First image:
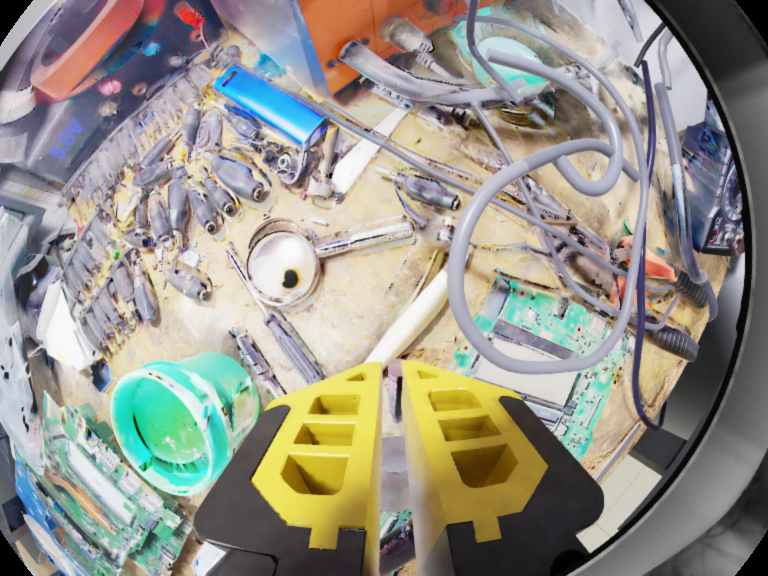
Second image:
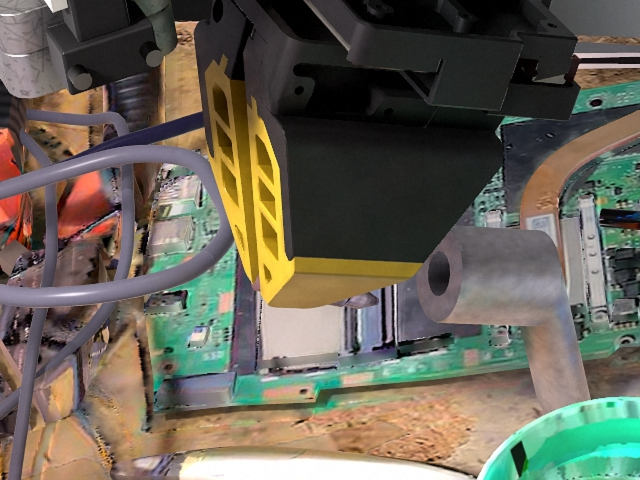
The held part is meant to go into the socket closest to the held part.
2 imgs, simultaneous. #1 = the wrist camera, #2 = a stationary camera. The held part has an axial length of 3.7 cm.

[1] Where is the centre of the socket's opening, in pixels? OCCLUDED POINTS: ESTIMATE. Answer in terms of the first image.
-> (395, 460)
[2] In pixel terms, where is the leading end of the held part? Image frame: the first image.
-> (397, 421)
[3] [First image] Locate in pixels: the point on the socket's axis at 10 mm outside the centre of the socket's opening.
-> (397, 448)
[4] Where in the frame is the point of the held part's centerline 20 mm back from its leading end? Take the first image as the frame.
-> (398, 396)
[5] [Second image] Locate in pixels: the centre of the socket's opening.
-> (438, 273)
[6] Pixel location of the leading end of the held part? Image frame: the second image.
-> (376, 301)
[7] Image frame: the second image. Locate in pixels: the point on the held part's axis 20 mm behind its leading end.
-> (313, 288)
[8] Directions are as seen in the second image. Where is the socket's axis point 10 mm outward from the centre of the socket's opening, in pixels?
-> (405, 272)
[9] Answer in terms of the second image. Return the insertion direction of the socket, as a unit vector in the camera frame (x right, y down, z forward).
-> [0.90, 0.05, 0.43]
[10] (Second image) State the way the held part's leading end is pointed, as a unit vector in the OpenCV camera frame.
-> [0.83, 0.17, 0.53]
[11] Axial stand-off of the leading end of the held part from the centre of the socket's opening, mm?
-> 15.4 mm
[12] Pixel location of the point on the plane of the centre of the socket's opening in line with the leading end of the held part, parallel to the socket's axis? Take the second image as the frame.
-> (428, 303)
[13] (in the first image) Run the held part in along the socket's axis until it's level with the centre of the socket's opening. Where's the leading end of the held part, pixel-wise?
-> (395, 442)
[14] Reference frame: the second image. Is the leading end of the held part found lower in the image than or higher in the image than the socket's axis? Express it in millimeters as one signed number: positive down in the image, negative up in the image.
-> +7.9
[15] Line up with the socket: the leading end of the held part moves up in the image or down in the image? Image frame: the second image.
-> Up
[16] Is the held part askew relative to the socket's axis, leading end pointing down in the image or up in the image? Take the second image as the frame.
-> Down
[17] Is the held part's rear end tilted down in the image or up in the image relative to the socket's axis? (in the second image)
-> Up
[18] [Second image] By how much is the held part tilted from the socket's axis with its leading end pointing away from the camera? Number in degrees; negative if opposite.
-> +7
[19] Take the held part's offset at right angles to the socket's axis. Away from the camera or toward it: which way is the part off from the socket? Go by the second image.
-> away
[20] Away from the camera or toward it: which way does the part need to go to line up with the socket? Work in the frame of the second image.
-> toward
